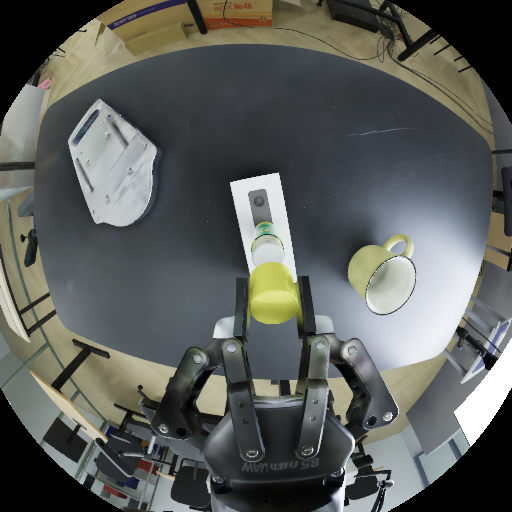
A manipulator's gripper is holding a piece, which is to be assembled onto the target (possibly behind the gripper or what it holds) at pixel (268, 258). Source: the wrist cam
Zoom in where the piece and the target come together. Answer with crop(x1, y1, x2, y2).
crop(200, 210, 320, 330)
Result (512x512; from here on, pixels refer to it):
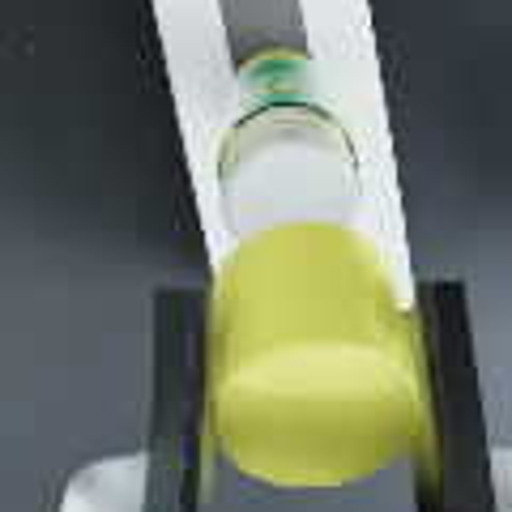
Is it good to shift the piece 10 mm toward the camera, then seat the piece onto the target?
No. Swing the piece's tail end 14° toward the camera, pivoting on its leading end. Then make that move, and slide it straight on.
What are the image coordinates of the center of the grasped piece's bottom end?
(303, 296)
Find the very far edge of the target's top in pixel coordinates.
(298, 269)
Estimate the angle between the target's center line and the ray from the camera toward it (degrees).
18°
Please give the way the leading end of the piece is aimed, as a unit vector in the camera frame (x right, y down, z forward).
[0.00, -0.52, 0.85]
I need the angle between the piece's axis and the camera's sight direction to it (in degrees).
38°
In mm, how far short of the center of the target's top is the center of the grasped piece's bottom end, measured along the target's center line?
Can't tell exactly from this far: probably 9 to 25 mm. A closer look would help.
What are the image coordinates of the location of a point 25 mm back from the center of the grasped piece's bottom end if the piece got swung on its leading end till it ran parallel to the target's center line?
(310, 368)
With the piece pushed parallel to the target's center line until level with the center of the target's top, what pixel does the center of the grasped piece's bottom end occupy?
(299, 256)
